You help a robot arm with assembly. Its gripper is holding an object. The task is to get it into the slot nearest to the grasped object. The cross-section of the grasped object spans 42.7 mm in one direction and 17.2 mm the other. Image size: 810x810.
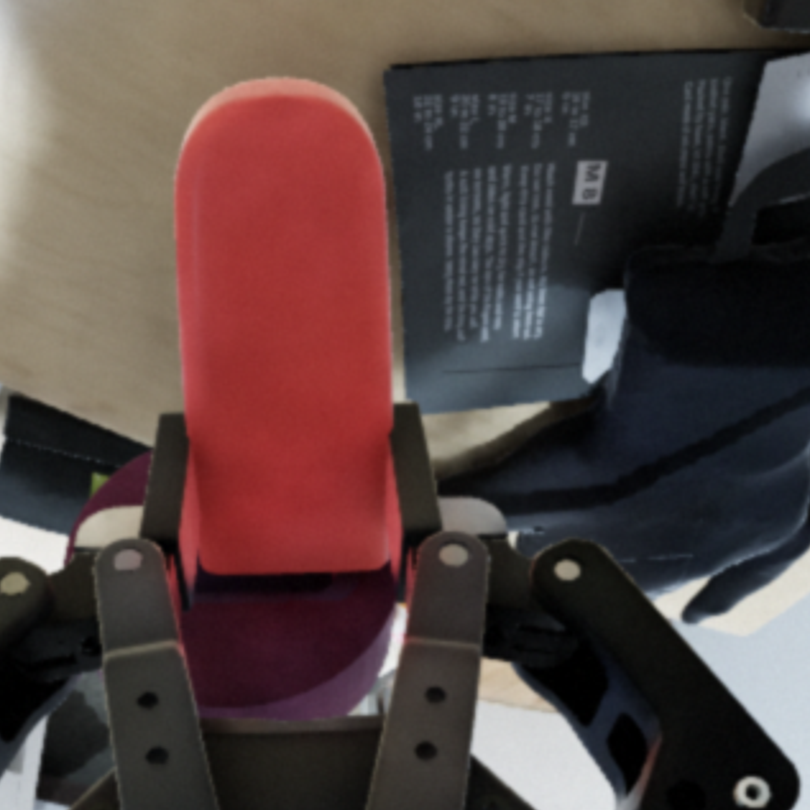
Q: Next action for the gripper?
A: Tilt the object's back end 6.8° to the near side, pivoting on its leading end. Move the object 14.5 mm left. Then push it straight in.
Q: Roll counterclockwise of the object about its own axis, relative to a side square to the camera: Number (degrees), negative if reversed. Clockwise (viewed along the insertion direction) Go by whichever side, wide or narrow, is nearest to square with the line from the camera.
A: -0.4
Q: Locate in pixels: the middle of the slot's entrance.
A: (231, 552)
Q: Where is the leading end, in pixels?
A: (293, 546)
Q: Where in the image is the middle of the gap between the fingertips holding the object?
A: (290, 440)
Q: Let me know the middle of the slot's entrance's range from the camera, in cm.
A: 19.6 cm
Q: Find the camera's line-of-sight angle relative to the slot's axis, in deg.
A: 34.5
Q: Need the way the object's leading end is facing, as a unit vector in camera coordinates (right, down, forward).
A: [0.03, 0.88, 0.47]
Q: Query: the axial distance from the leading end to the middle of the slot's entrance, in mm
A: 1.7
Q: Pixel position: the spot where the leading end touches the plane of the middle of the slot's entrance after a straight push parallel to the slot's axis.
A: (294, 550)
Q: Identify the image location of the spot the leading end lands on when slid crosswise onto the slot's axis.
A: (230, 548)
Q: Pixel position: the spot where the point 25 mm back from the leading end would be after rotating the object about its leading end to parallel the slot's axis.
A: (292, 477)
